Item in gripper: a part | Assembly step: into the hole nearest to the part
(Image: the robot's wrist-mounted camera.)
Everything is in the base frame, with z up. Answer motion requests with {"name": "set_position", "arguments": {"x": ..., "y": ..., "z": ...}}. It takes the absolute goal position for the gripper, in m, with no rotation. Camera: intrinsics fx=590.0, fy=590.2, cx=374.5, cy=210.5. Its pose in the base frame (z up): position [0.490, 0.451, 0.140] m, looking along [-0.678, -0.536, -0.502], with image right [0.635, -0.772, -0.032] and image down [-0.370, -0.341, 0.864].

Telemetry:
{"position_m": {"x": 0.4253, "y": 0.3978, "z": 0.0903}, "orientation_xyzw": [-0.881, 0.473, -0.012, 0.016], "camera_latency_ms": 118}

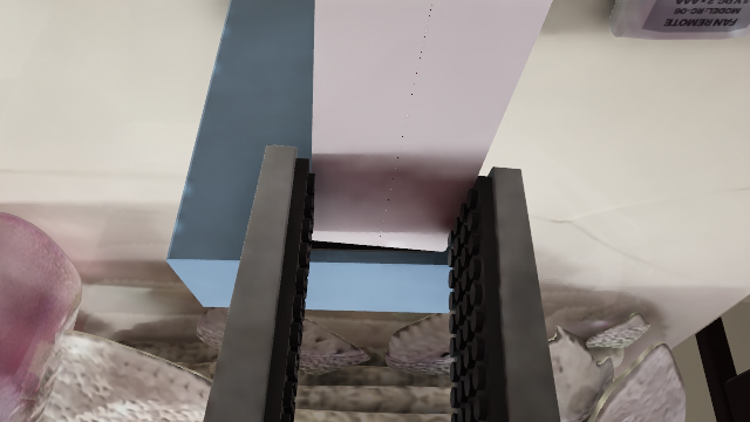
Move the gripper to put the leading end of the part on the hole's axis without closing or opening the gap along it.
{"name": "set_position", "arguments": {"x": 0.4217, "y": 0.4018, "z": 0.0850}}
